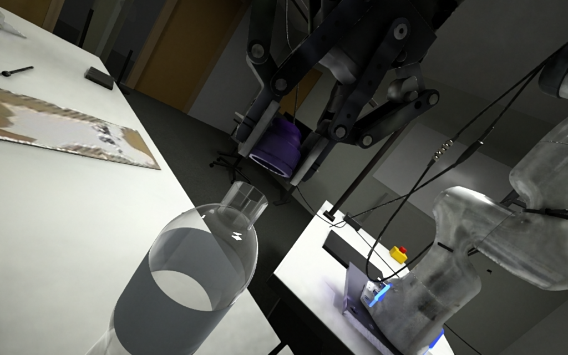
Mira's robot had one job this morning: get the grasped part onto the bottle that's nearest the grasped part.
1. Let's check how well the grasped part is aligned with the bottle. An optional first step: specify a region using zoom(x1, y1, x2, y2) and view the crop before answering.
zoom(180, 120, 300, 240)
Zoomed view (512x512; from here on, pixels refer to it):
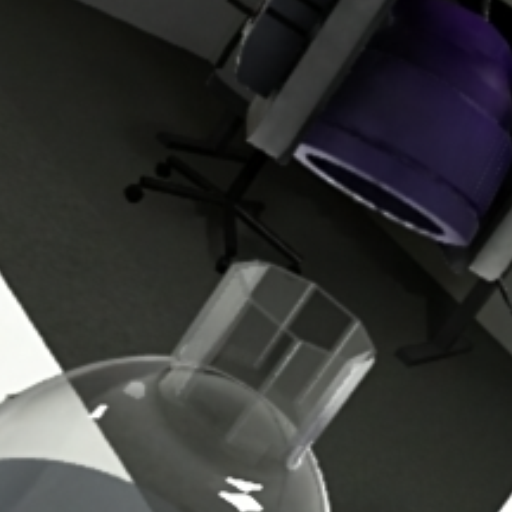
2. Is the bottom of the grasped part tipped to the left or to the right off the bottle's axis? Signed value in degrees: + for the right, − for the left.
6
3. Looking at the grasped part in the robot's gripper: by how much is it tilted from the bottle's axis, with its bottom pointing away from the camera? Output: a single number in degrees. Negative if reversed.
-18
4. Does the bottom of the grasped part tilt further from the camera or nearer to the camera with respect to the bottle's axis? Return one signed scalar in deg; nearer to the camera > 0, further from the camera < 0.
18
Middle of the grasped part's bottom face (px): (374, 196)
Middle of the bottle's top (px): (306, 309)
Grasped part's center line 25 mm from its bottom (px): (454, 57)
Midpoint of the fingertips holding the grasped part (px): (364, 201)
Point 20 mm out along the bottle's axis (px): (378, 208)
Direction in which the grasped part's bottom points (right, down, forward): [-0.48, 0.87, -0.11]
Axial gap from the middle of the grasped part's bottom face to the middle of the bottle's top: 21.5 mm
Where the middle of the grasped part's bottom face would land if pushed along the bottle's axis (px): (296, 306)
